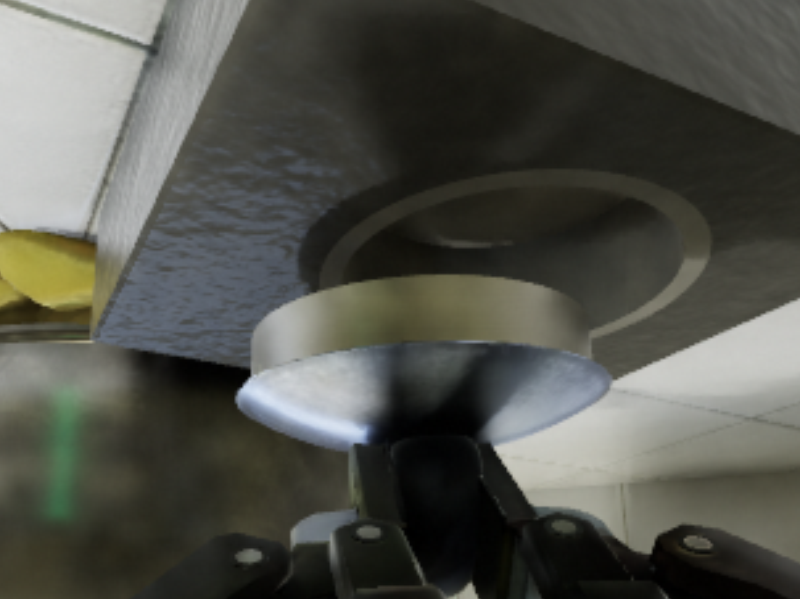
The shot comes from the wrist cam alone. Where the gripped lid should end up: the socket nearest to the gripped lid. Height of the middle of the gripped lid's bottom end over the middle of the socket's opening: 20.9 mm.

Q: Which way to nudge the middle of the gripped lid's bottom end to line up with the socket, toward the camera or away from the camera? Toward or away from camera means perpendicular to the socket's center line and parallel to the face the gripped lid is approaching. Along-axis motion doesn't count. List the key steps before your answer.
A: Leading end at x=416, y=341, socket at x=505, y=283
Gap along the axis ≈ 20.9 mm
Pushed straight in, it lands at x=413, y=250
Its miss has a component of 40.6 px toward the camera
Scale that way ≈ 2.2 px/mm
Offset = 40.6 / 2.2 = 18.5 mm
Answer: away
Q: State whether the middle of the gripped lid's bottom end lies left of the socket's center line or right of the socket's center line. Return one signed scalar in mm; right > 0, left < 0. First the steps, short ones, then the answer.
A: Leading end at x=416, y=341, socket at x=505, y=283
Gap along the axis ≈ 20.9 mm
Pushed straight in, it lands at x=413, y=250
Its miss has a component of 90.0 px left
Scale that way ≈ 4.59 px/mm
Offset = 90.0 / 4.59 = 19.6 mm
Answer: -19.6
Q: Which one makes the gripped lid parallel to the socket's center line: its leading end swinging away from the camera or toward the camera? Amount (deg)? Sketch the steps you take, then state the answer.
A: If it were straight, the gripped lid would be seen about 66° from end-on
It's seen about 71° from end-on
Its tail end leans 71 - 66 = 5° away from the camera, so its leading end points toward the camera
Answer: away, 5°
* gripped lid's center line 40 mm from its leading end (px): x=422, y=533
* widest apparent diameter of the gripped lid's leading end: 337 px
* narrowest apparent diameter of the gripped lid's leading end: 110 px
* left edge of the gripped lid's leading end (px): x=257, y=352
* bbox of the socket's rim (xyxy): [341, 186, 684, 348]
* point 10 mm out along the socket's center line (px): x=507, y=323
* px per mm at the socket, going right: 4.5
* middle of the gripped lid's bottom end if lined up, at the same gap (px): x=510, y=368
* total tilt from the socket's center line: 5°
